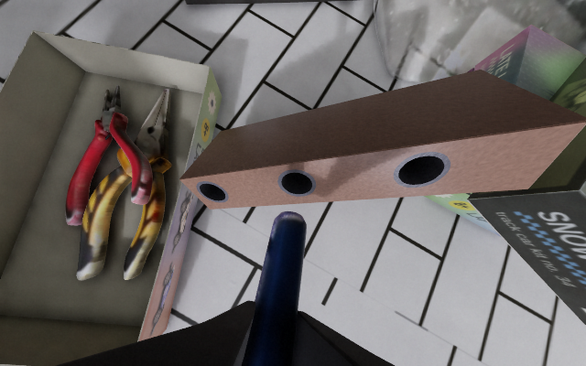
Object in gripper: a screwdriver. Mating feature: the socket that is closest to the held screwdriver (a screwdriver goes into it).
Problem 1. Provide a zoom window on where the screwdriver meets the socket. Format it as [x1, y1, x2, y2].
[200, 106, 460, 366]
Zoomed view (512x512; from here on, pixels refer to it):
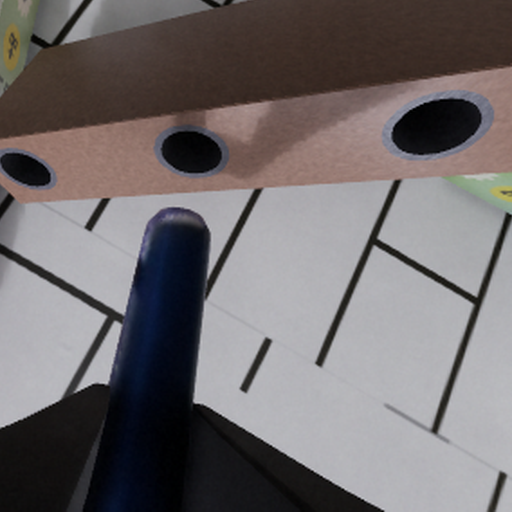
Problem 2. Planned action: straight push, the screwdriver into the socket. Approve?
No. Tilt the screwdriver's tail end 5 degrees nearer to the camera, pivoting on its leading end. Then push it straight in.
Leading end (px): (181, 214)
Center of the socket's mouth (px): (191, 153)
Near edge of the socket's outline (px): (195, 131)
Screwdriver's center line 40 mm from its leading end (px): (140, 446)
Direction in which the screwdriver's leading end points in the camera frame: [0.15, -0.77, 0.62]
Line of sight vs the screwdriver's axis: 62 degrees
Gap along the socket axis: 19 mm
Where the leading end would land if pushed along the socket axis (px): (192, 155)
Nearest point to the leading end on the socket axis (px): (179, 213)
